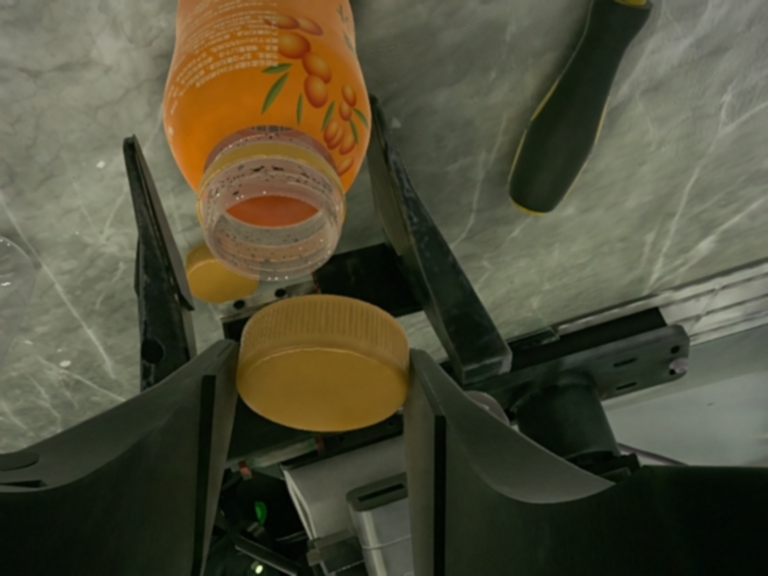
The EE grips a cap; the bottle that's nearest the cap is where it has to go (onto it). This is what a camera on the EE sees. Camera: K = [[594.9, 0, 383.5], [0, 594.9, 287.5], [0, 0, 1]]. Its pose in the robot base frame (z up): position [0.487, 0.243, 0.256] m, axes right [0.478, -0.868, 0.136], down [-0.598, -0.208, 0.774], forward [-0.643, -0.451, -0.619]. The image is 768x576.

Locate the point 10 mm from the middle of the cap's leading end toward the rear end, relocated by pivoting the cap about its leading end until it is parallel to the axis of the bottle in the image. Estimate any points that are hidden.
(329, 383)
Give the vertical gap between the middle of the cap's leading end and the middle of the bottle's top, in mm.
31 mm
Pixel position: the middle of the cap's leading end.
(326, 347)
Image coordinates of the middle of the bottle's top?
(273, 239)
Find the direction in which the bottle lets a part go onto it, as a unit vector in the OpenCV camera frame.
[-0.14, -0.77, 0.62]
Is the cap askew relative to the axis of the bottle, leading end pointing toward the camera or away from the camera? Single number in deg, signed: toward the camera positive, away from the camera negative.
-1
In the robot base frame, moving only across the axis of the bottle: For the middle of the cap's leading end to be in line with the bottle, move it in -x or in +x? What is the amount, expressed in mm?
+x, 1 mm
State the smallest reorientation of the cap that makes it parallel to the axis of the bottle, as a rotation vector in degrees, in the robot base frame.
[8, 2, 0]
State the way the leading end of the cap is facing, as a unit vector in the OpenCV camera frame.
[0.00, -0.76, 0.65]
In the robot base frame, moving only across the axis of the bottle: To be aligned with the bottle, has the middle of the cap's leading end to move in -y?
No
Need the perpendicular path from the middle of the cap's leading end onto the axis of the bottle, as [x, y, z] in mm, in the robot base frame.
[0.6, 12.9, 0.0]
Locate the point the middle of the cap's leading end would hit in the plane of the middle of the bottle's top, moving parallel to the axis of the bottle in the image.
(317, 252)
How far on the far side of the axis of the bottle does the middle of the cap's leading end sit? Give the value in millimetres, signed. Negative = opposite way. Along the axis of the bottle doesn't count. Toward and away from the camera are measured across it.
+6
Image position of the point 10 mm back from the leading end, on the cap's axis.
(323, 382)
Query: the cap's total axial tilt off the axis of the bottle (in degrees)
8 deg
